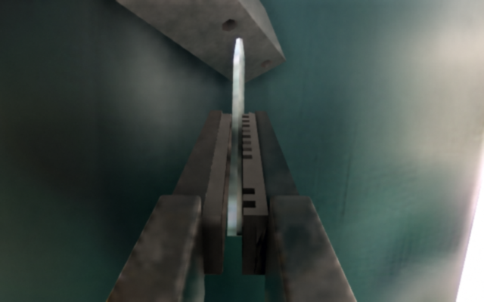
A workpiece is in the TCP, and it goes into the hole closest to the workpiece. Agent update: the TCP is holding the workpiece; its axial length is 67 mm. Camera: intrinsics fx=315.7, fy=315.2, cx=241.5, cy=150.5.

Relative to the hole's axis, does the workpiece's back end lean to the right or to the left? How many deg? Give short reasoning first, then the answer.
Leading end at (239, 40)
50 mm back along its center line: (237, 178)
If it were straight, that would be at (288, 171)
The difference has a component of 49.5 px to the left
At about 3.23 px/mm, that's 49.5 / 3.23 = 15.3 mm
Its back end leans asin(15.3 / 50) = 18° that way, so its leading end points to the right
=> 18 degrees left
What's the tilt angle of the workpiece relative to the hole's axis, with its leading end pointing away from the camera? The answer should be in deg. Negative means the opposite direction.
6
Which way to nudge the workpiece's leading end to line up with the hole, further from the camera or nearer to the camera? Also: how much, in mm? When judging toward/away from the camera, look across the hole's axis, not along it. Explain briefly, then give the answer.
Leading end at (239, 40), hole at (229, 25)
Gap along the axis ≈ 14.1 mm
Pushed straight in, it lands at (227, 8)
Its miss has a component of 16.8 px nearer to the camera
Scale that way ≈ 1.71 px/mm
Offset = 16.8 / 1.71 = 9.8 mm
=> 9.8 mm further
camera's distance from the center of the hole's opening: 13.4 cm
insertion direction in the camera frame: [-0.31, -0.92, 0.25]
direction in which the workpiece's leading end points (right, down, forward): [0.01, -0.95, 0.30]
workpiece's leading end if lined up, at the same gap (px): (240, 55)
